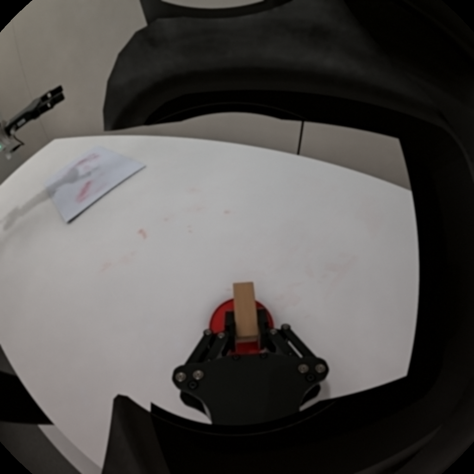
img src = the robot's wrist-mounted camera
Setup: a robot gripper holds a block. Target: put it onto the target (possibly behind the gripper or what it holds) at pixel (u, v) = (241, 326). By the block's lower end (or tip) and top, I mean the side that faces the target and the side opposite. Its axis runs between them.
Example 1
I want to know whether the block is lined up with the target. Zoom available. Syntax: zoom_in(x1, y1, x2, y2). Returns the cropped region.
zoom_in(190, 250, 320, 380)
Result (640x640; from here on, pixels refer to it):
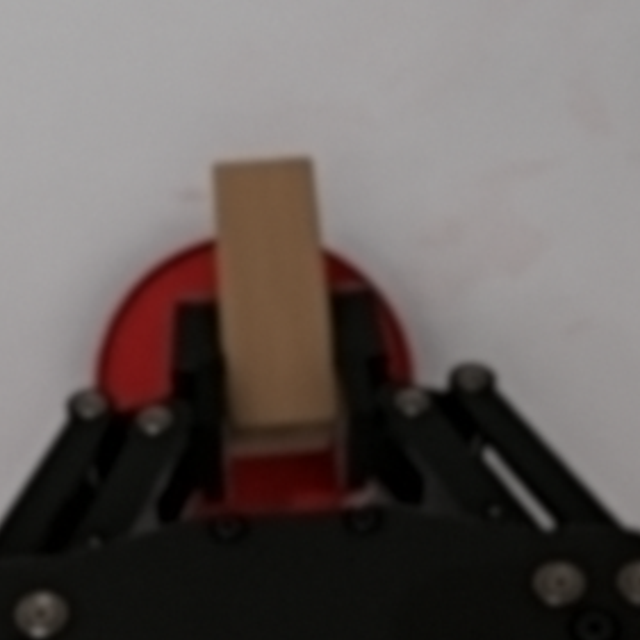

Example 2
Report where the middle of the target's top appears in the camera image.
(254, 375)

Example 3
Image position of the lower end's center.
(270, 333)

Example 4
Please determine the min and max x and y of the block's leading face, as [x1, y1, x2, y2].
[217, 217, 328, 456]

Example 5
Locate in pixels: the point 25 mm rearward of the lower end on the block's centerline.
(272, 294)

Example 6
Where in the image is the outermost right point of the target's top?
(414, 372)

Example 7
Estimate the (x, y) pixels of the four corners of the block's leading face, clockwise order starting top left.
(217, 224), (305, 217), (328, 448), (232, 456)

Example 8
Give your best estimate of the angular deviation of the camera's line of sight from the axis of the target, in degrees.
15 deg

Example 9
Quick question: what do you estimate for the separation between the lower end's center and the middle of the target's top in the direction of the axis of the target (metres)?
0.0197 m

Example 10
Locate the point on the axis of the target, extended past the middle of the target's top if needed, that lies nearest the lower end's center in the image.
(253, 347)

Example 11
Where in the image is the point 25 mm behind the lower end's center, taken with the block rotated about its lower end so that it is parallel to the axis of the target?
(272, 287)

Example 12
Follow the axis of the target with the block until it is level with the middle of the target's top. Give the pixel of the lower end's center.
(270, 363)

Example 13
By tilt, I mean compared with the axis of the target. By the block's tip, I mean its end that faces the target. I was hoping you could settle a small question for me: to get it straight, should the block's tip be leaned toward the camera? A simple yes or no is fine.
Yes

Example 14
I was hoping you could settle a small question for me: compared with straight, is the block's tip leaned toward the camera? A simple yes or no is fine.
No

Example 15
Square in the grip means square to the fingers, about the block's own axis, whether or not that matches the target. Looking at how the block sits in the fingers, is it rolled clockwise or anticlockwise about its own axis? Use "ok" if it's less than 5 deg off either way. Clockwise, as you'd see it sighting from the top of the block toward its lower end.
ok

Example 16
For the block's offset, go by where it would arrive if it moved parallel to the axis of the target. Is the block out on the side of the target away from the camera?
Yes

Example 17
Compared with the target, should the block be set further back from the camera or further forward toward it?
Further forward

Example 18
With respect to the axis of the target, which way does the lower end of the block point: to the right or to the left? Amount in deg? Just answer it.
0 deg
